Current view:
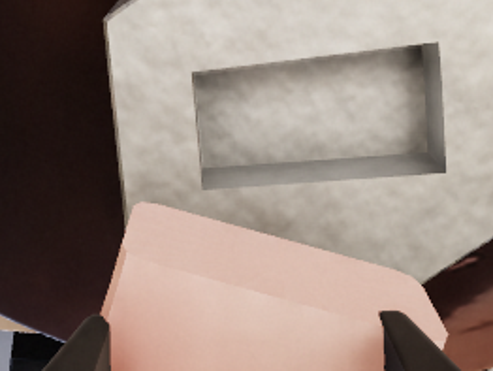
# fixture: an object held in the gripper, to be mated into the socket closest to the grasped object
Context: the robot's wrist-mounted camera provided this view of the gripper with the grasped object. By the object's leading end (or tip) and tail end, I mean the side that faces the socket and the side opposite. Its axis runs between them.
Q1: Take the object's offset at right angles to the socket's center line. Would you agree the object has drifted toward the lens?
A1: No
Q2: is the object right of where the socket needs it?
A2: no
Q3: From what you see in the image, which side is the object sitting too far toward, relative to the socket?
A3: The left
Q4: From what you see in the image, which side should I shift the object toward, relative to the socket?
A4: The right
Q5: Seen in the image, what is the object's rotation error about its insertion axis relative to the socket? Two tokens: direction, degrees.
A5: clockwise 22
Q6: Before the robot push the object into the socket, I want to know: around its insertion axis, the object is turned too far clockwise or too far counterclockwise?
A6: Too far clockwise
